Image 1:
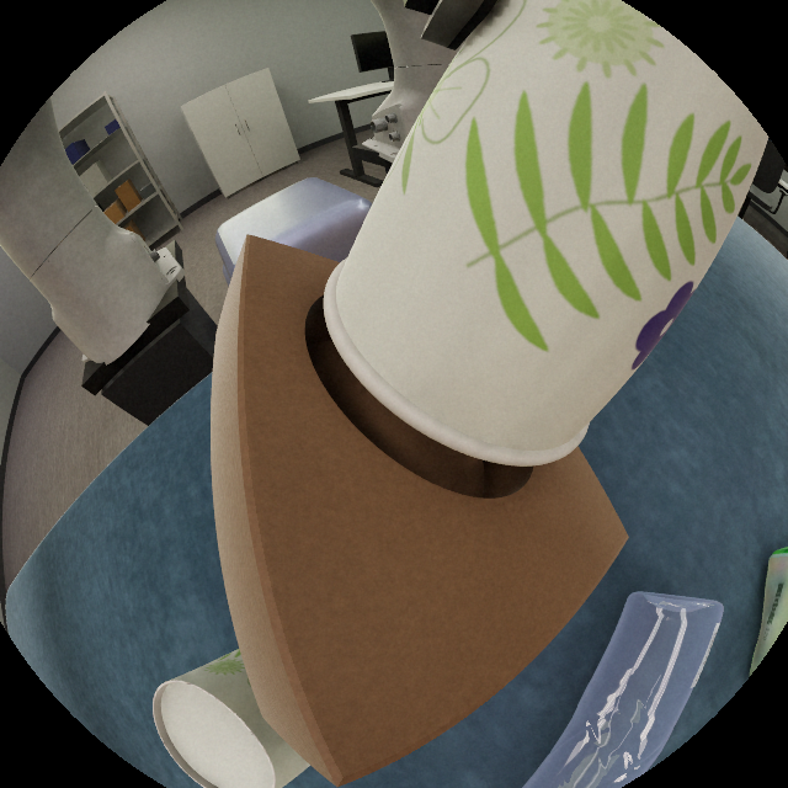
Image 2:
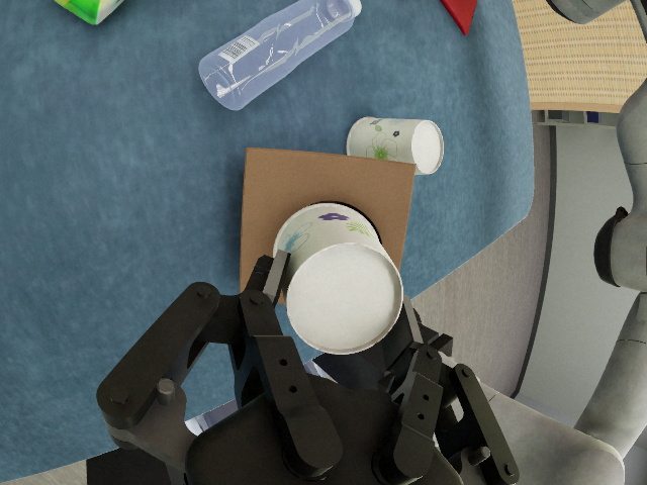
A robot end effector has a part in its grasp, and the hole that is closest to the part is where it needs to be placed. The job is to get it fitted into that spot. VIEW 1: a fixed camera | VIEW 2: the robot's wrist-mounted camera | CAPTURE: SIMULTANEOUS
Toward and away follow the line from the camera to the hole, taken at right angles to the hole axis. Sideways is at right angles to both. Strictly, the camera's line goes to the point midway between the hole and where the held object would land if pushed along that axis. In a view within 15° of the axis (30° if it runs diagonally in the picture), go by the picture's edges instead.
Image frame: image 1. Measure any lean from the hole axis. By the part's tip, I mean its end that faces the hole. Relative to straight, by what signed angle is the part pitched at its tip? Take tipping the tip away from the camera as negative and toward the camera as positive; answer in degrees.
-15°
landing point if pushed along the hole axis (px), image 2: (330, 250)
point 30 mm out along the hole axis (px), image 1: (511, 289)
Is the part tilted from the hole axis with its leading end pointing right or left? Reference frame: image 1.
right
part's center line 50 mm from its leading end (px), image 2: (336, 277)
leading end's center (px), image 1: (473, 334)
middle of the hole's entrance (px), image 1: (438, 373)
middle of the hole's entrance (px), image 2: (331, 251)
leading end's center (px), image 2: (327, 256)
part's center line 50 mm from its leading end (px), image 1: (583, 158)
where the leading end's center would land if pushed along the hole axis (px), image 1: (439, 374)
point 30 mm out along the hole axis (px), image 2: (323, 262)
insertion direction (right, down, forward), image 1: [-0.53, 0.64, 0.56]
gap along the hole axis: 15.1 mm
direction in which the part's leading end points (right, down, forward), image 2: [-0.09, -0.19, 0.98]
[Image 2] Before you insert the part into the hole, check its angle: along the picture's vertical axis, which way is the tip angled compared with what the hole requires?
Down
